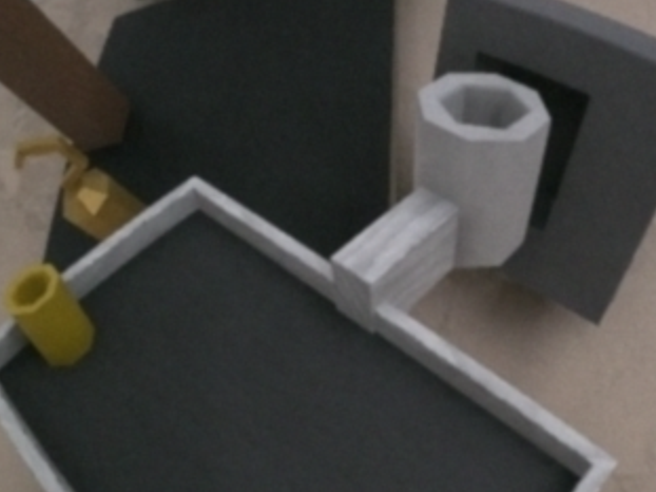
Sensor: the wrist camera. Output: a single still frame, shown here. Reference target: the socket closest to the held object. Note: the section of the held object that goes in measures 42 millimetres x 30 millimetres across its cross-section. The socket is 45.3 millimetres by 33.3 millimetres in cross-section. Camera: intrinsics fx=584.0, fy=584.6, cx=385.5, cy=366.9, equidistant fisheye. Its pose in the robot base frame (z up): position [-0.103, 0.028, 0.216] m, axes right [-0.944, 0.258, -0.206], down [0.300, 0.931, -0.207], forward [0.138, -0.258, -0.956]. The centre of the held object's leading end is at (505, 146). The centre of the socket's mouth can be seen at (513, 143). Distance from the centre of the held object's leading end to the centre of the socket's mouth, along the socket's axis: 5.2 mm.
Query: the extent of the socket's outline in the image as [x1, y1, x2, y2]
[448, 50, 590, 231]
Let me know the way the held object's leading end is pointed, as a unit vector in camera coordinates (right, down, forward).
[0.65, -0.64, 0.40]
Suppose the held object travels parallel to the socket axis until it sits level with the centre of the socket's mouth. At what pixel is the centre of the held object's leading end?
(513, 141)
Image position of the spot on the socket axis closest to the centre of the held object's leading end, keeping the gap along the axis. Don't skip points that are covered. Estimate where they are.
(505, 149)
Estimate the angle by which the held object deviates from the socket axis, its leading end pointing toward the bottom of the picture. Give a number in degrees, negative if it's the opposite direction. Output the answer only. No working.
-1
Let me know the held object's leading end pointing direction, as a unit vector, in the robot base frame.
[-0.76, -0.53, -0.38]
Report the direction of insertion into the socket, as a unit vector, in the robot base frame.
[-0.63, -0.55, -0.54]
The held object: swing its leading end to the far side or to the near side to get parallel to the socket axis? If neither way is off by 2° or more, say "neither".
Far side
